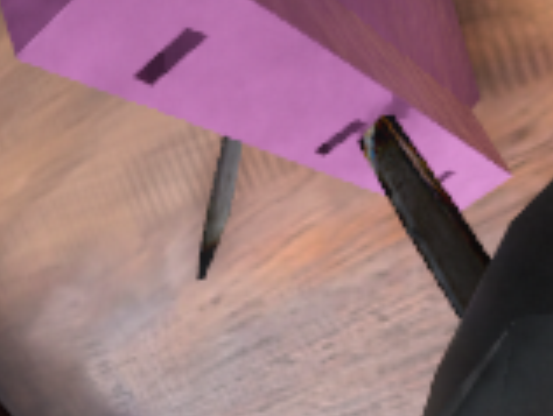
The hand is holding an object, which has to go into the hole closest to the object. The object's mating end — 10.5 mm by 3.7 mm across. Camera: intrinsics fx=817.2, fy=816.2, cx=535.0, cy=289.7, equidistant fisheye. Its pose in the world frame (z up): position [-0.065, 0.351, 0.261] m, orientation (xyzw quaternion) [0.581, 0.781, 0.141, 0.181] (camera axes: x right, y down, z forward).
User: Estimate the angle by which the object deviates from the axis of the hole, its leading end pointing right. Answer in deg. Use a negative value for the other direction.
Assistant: 0

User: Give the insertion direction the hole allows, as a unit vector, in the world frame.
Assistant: [-0.52, -0.73, -0.44]

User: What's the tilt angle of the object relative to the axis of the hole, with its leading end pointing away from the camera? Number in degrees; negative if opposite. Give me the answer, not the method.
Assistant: 0

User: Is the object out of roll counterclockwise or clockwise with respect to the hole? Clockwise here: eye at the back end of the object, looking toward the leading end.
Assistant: Counterclockwise

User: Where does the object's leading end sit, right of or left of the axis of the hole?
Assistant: Right

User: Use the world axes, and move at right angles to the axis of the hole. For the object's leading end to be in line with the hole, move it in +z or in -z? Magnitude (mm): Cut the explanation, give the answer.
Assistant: 4 mm +z

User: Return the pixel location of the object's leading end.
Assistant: (375, 128)

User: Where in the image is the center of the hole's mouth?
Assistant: (340, 137)

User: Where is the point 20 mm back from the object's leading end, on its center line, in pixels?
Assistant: (422, 207)

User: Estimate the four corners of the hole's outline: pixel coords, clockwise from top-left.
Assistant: (312, 151), (357, 117), (367, 123), (324, 156)

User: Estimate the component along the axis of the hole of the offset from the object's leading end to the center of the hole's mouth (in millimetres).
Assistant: 1

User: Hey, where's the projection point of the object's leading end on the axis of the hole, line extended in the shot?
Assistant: (343, 142)

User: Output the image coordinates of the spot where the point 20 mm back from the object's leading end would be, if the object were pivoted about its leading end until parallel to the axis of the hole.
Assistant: (422, 207)

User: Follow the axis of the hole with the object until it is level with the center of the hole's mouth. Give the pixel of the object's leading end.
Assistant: (372, 123)
